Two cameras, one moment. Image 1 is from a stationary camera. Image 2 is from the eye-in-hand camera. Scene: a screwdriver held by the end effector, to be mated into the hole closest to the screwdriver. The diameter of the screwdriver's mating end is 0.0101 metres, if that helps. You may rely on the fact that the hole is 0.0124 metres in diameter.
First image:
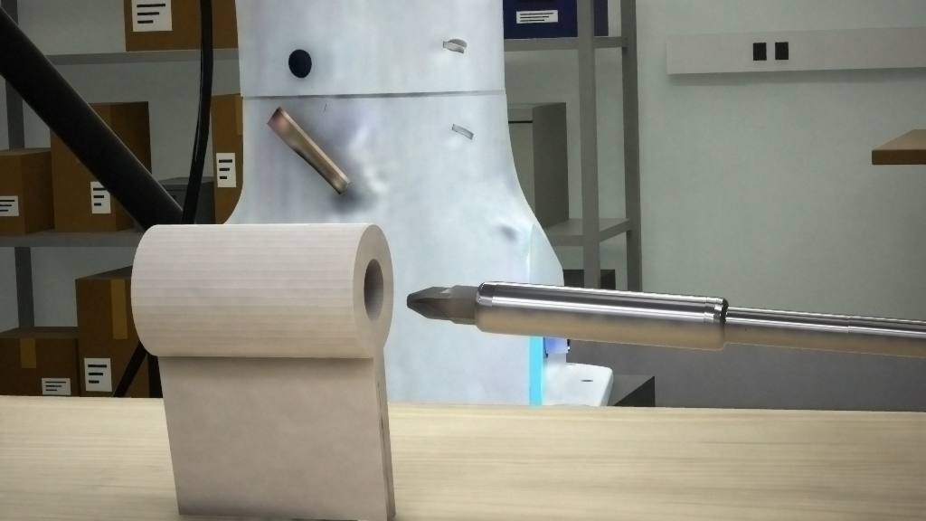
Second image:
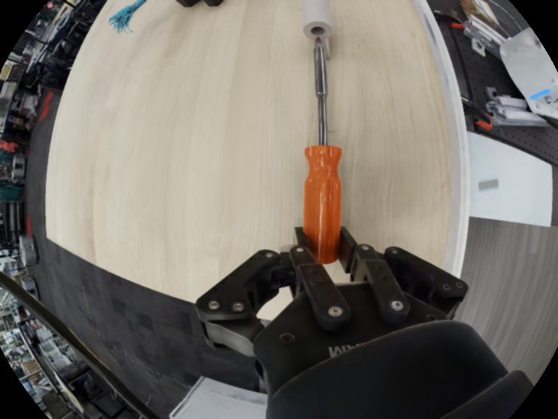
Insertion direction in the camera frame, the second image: [0.05, -1.00, -0.04]
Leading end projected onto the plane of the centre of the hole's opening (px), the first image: [373, 300]

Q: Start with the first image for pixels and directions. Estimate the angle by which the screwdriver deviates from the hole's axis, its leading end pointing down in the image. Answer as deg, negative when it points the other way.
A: -4

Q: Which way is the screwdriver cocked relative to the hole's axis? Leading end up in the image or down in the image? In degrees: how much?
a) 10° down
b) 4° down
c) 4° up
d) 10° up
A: c
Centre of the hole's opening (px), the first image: [373, 290]
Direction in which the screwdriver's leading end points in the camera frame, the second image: [0.01, -0.99, -0.11]
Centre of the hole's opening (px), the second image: [317, 31]

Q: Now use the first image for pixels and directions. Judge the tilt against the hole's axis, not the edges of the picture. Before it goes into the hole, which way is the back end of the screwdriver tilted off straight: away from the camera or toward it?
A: The back end is tilted 2° away from the camera.
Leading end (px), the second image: [318, 37]
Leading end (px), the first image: [408, 300]
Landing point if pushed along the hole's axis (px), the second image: [317, 32]
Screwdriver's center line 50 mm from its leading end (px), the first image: [663, 320]
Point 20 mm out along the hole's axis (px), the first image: [472, 290]
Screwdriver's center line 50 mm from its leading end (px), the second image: [321, 83]
